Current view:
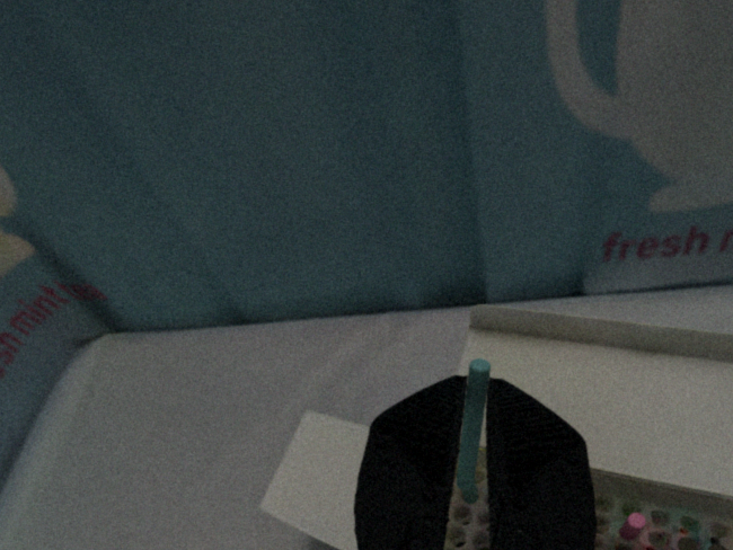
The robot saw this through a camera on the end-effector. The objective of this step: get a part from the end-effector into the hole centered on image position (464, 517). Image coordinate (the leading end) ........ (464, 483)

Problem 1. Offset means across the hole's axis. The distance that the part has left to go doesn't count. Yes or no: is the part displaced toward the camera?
No
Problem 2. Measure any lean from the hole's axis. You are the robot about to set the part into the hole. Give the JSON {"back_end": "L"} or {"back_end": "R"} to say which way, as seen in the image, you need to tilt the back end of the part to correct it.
{"back_end": "L"}
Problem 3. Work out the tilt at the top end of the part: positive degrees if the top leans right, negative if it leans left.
+14°
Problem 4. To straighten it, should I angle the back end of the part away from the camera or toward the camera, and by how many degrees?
Toward the camera, 13 degrees
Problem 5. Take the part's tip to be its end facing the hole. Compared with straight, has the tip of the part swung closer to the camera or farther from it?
closer
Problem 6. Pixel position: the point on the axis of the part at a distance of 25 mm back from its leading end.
(469, 448)
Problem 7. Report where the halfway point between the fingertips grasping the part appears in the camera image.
(477, 385)
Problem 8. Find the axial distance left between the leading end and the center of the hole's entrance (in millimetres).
27.6
